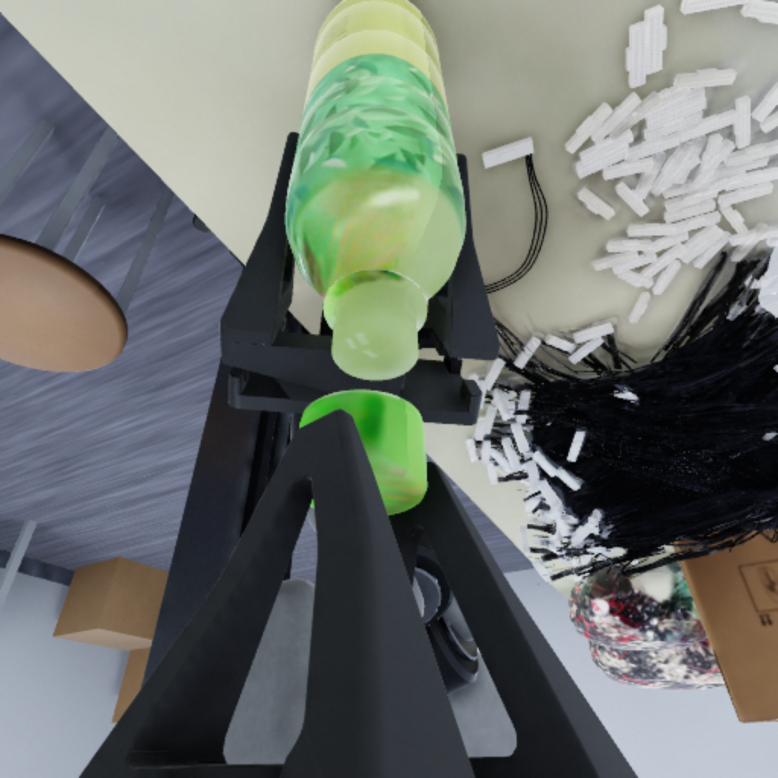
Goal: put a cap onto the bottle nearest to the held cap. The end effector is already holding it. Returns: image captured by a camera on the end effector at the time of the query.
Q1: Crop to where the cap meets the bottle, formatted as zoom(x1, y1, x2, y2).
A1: zoom(220, 240, 490, 510)
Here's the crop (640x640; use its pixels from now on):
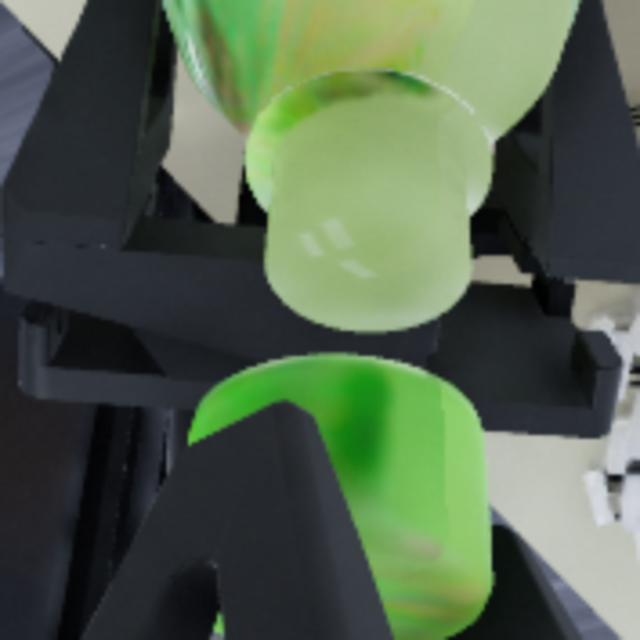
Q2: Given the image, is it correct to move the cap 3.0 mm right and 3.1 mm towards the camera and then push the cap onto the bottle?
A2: Not yet. That move goes the wrong way. Shift the cap 3.0 mm right and 3.1 mm away from the camera. Then slide it straight on.
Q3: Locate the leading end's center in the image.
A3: [337, 434]
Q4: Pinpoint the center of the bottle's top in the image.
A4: [368, 270]
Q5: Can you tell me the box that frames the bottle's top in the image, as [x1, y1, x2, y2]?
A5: [264, 199, 472, 332]
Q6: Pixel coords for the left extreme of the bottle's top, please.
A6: [263, 268]
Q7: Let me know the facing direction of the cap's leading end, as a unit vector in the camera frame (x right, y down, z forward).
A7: [-0.01, -0.82, 0.57]
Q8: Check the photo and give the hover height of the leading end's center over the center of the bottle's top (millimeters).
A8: 24.9 mm
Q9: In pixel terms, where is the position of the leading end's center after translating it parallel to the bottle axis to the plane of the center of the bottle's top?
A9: [342, 252]
